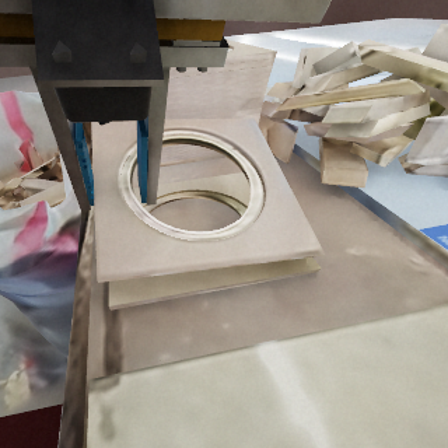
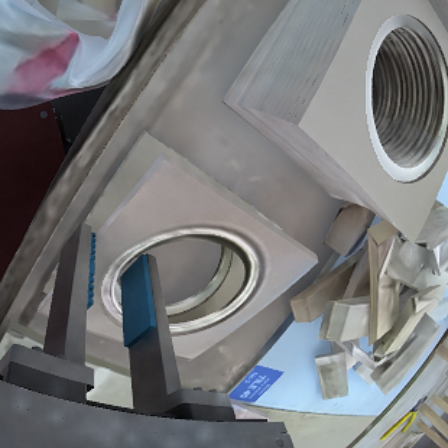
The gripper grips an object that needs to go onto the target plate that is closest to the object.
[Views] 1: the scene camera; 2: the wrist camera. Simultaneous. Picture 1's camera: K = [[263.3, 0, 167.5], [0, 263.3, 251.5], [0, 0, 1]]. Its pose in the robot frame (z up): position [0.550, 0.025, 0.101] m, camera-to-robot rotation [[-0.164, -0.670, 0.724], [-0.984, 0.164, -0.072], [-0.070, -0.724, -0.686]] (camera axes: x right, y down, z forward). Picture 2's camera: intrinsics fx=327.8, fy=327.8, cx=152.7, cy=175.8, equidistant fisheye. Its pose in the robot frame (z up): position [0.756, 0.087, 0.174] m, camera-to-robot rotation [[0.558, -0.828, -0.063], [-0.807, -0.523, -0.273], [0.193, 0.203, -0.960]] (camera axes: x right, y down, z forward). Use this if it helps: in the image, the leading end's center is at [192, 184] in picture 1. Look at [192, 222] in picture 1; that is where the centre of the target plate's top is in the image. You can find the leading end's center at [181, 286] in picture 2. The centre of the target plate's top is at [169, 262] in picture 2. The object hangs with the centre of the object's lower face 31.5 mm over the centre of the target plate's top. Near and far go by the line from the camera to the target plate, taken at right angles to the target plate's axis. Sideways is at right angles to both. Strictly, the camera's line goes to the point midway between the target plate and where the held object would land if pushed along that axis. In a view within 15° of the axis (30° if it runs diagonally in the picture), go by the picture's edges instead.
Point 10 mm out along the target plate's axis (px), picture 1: [192, 210]
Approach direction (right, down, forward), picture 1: [0.07, 0.72, 0.69]
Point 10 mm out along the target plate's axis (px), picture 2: [173, 269]
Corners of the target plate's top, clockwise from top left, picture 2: [145, 130], [283, 228], [186, 354], [41, 291]
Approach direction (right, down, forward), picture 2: [-0.19, -0.20, 0.96]
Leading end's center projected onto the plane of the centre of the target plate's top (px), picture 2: [168, 263]
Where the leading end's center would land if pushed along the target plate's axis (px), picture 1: [192, 222]
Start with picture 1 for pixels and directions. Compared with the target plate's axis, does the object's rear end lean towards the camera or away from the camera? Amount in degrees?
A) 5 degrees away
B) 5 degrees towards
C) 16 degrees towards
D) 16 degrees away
C
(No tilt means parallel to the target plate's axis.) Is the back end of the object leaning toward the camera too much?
Yes
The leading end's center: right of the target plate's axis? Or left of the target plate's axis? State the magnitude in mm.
Left, 0.2 mm
